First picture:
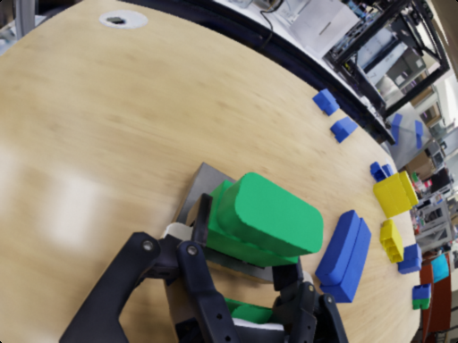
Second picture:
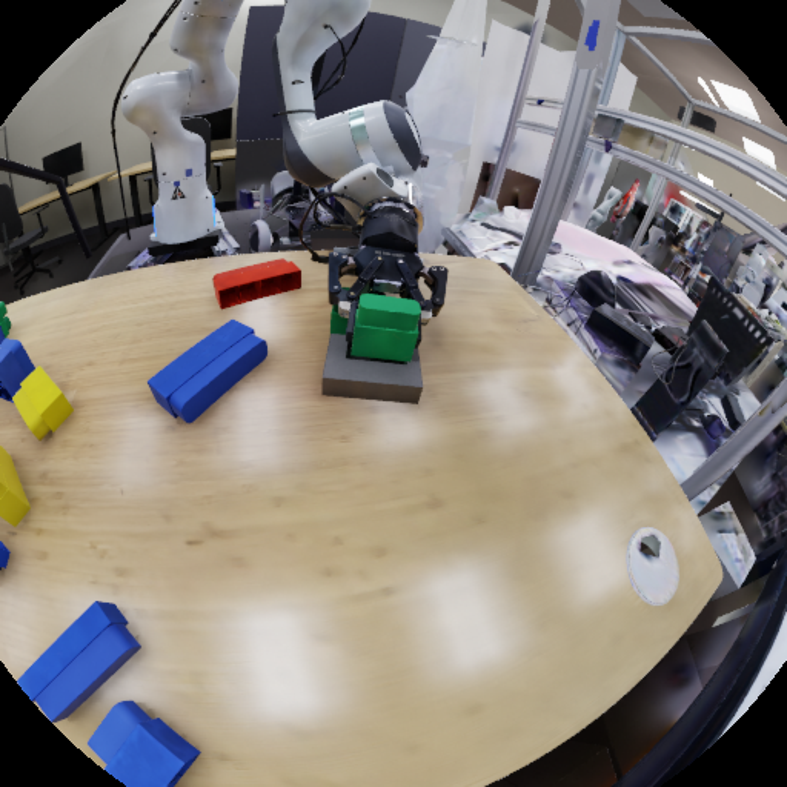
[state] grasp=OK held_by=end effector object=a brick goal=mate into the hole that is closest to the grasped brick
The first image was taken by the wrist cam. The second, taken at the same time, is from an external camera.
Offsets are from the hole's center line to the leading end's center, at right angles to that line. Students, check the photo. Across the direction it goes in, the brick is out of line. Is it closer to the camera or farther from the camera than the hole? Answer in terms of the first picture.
Closer
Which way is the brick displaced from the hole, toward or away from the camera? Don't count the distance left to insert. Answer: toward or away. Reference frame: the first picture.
toward
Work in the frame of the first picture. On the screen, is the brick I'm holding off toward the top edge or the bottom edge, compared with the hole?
top
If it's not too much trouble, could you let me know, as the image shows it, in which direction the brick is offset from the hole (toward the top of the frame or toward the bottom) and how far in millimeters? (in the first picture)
Toward the top of the frame, 2.0 mm
